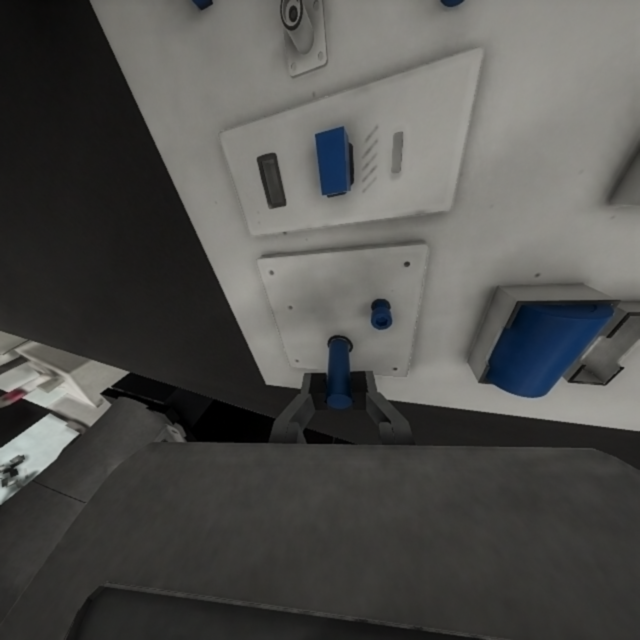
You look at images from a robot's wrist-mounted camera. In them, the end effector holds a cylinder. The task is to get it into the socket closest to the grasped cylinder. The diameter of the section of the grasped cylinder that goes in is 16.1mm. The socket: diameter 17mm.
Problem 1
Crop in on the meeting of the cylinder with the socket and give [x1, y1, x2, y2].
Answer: [260, 320, 370, 430]
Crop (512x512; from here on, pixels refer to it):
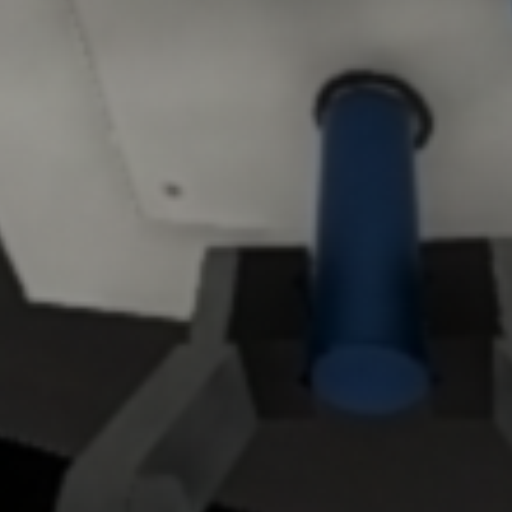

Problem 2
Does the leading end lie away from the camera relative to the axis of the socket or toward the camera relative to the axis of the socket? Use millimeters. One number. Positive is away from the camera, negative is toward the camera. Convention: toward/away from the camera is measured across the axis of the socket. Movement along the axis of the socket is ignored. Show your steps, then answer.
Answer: Leading end at (367, 121), socket at (372, 118)
Gap along the axis ≈ 4.3 mm
Pushed straight in, it lands at (371, 105)
Its miss has a component of 12.4 px toward the camera
Scale that way ≈ 4.08 px/mm
Offset = 12.4 / 4.08 = 3.0 mm
Answer: -3.0

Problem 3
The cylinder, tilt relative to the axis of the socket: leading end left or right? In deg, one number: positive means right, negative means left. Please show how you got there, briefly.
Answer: Leading end at (367, 121)
30 mm back along its center line: (367, 255)
If it were straight, that would be at (335, 254)
The difference has a component of 31.2 px right
At about 6.78 px/mm, that's 31.2 / 6.78 = 4.6 mm
Its back end leans asin(4.6 / 30) = 9° that way, so its leading end points left
Answer: -9
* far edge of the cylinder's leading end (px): (360, 154)
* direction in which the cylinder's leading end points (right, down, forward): [0.08, -0.55, 0.83]
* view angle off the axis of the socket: 43°
